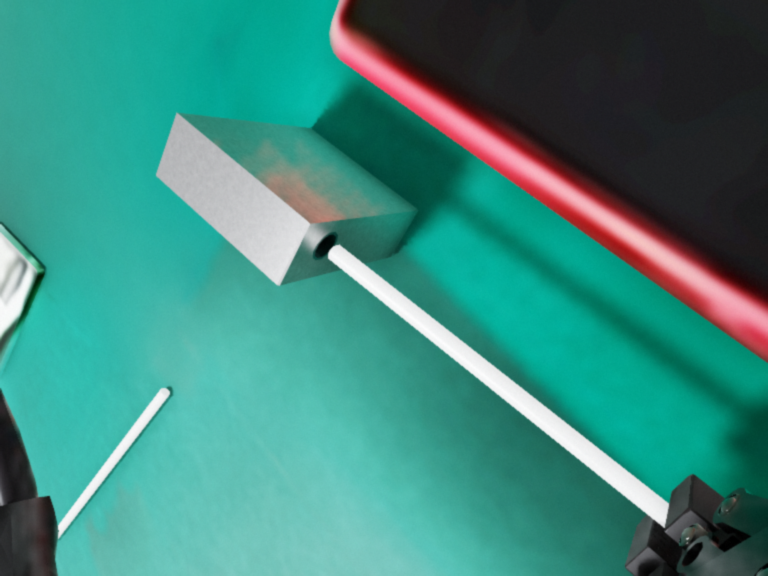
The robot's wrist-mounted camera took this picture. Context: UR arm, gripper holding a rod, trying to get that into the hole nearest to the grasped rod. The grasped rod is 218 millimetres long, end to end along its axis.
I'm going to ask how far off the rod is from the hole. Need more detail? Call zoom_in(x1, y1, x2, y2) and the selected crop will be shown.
zoom_in(290, 190, 400, 300)
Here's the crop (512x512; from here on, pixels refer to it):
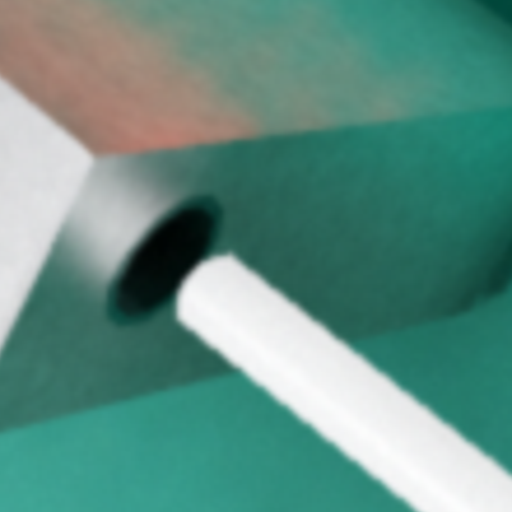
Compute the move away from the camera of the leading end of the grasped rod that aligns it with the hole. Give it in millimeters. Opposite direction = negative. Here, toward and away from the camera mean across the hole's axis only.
-2.5
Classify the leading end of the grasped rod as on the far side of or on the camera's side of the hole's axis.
far side
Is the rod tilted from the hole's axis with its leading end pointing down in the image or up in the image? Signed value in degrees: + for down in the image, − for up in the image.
1.4
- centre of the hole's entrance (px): [165, 261]
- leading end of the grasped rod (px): [198, 282]
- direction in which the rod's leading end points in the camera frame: [-0.75, -0.59, 0.29]
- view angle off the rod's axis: 66.6°
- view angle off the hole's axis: 64.9°
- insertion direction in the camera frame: [-0.73, -0.61, 0.31]
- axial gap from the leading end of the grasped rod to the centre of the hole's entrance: 1.3 mm
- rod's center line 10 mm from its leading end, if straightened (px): [325, 388]
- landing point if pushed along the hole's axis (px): [182, 269]
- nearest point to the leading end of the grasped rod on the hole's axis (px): [180, 275]
